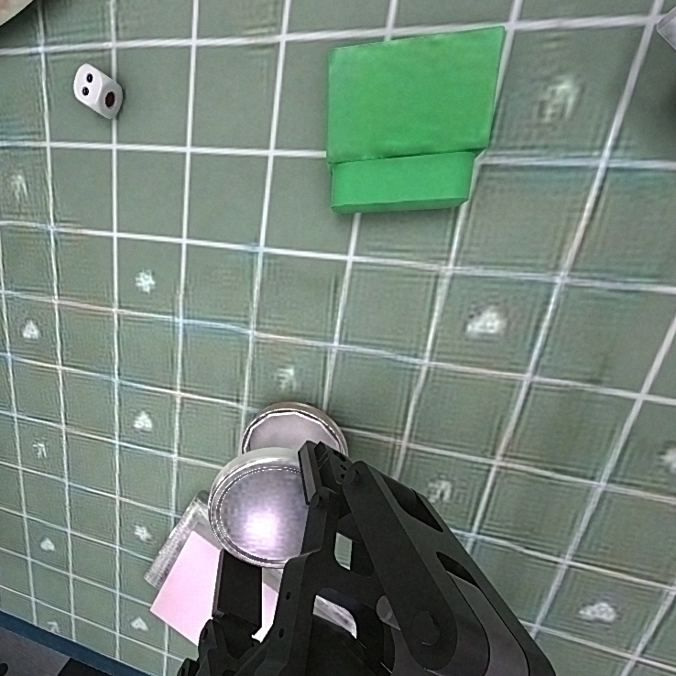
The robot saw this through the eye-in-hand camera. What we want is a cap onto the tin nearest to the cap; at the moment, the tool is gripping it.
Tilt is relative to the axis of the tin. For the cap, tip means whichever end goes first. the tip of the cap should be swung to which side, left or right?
right
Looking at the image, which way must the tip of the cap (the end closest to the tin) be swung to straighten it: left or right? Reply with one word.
right
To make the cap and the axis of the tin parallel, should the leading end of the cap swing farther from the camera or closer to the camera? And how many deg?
0.3° farther
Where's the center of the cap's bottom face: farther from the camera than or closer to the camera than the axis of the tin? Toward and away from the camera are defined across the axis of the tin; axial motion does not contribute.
farther
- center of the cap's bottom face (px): (275, 504)
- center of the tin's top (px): (291, 458)
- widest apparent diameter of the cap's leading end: 133 px
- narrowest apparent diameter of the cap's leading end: 108 px
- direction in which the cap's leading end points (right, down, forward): [0.05, -0.33, 0.94]
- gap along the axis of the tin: 3.95 cm
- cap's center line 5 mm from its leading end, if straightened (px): (273, 510)
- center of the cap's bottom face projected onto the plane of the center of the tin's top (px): (289, 464)
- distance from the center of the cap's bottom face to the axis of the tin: 0.40 cm
